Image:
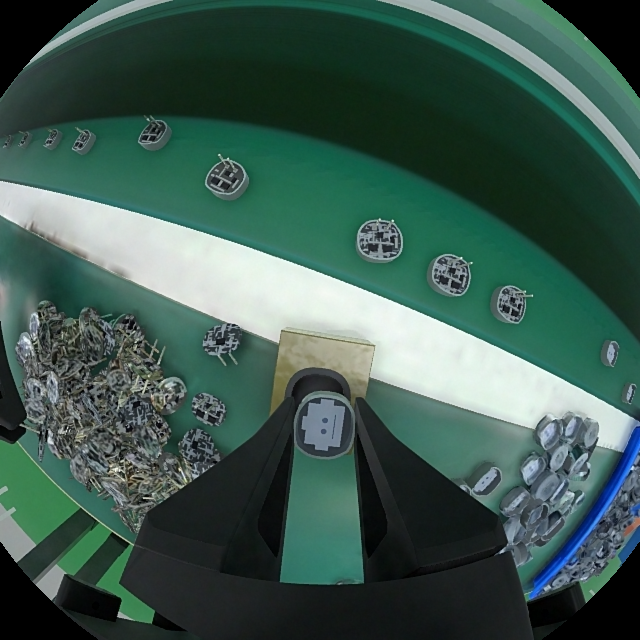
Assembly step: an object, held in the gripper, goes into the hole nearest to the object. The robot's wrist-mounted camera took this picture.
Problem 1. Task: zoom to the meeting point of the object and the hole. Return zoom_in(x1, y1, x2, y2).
zoom_in(260, 330, 400, 470)
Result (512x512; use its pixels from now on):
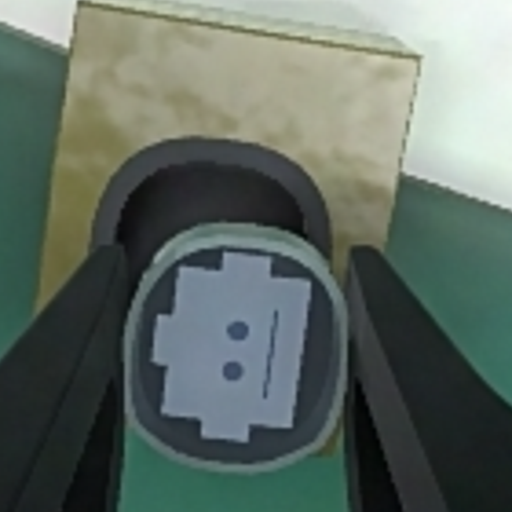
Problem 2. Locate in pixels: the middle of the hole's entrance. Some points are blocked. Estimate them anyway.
x=208, y=269
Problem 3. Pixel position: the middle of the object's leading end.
x=235, y=336
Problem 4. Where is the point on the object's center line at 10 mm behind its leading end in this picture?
x=235, y=360
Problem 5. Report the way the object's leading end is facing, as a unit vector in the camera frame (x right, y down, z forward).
[0.02, 0.10, 0.99]
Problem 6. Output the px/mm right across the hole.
6.9
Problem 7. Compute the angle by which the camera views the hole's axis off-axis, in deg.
20.3°
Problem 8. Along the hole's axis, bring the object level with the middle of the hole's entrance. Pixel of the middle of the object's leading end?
x=234, y=269
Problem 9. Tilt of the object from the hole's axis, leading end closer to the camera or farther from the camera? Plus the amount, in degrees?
Farther, 8.1°
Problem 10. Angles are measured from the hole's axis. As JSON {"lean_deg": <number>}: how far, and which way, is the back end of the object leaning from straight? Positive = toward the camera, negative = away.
{"lean_deg": 8.1}
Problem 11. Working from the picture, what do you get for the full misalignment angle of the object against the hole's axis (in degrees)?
8.2°
